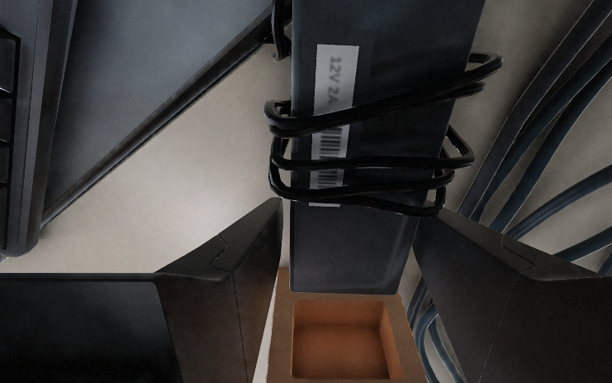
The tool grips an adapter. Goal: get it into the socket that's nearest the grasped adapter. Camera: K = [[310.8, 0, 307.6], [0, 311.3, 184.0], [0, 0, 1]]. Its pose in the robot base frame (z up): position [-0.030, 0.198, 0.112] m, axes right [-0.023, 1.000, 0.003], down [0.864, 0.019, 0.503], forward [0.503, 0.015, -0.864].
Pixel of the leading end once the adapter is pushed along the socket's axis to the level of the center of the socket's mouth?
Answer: x=335, y=310

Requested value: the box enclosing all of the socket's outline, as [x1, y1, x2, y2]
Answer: [290, 299, 404, 379]

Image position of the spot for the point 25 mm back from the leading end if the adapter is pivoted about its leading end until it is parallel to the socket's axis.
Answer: x=345, y=207

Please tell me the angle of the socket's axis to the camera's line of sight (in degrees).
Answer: 34.7°

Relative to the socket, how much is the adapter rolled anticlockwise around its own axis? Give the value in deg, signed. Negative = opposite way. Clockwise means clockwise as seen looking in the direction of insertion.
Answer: -0.5

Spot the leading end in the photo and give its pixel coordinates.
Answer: x=340, y=262

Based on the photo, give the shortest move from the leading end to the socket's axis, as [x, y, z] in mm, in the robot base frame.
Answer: [0.0, 2.1, 11.1]

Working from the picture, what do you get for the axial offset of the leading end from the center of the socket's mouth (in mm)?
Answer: 27.4 mm

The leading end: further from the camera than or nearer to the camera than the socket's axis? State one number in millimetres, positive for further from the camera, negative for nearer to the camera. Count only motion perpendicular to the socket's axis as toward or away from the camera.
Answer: +10.5

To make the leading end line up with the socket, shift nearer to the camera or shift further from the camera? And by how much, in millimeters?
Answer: Nearer, 10.5 mm

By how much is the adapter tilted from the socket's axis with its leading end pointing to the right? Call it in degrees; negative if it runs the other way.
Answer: -1.5

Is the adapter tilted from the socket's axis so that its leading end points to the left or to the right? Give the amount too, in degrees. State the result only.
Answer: Left, 1.5°

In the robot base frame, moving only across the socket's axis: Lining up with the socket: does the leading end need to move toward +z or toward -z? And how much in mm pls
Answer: +z, 11.1 mm

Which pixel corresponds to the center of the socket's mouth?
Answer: x=342, y=334

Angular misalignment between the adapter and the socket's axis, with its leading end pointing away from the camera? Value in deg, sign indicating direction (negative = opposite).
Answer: +2.5

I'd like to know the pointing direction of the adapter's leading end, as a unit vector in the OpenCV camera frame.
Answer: [-0.04, 0.84, 0.54]

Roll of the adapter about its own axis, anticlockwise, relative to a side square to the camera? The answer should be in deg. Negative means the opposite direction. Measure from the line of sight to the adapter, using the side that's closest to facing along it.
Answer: +10.4

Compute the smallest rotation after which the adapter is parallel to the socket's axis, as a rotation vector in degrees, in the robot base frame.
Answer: [0, -3, 1]

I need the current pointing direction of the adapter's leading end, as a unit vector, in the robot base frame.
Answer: [1.00, -0.02, -0.05]
